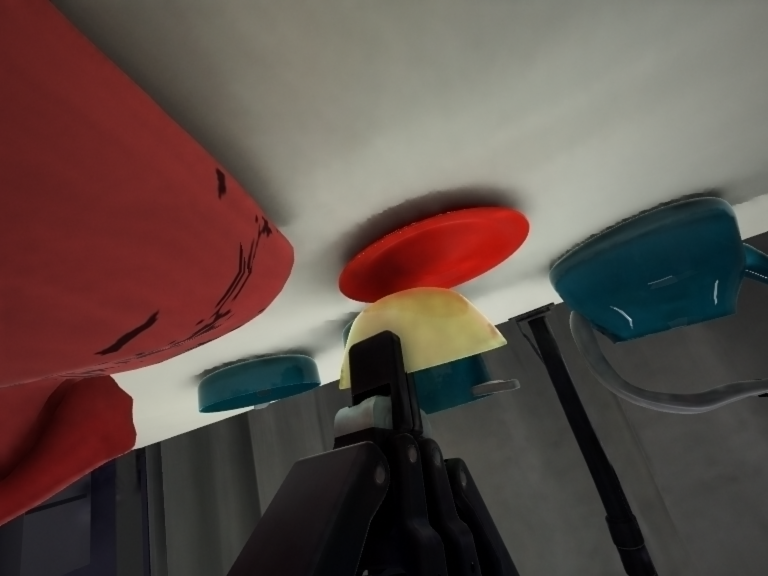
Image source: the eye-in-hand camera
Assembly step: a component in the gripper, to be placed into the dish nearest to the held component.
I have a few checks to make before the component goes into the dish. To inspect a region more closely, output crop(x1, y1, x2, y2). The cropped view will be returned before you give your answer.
crop(170, 130, 590, 550)
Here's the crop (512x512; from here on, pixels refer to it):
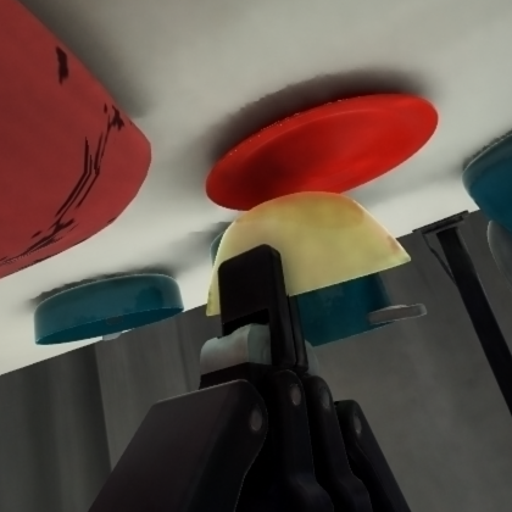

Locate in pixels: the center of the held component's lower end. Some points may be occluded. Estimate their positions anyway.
(282, 203)

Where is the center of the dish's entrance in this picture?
(317, 165)

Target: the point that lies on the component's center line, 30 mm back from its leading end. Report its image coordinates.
(302, 273)

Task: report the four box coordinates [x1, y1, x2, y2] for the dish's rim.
[218, 108, 417, 205]

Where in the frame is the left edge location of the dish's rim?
(222, 197)

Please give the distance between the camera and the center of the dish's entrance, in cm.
17.9 cm

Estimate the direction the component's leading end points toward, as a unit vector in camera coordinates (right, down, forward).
[-0.26, -0.94, 0.22]

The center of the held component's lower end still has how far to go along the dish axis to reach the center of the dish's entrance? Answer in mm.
11.3 mm

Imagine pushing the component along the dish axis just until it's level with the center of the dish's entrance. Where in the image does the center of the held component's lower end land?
(275, 178)

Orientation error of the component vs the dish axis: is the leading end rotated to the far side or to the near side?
Near side

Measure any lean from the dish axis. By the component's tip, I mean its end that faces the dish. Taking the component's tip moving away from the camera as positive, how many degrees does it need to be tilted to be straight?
6.3°
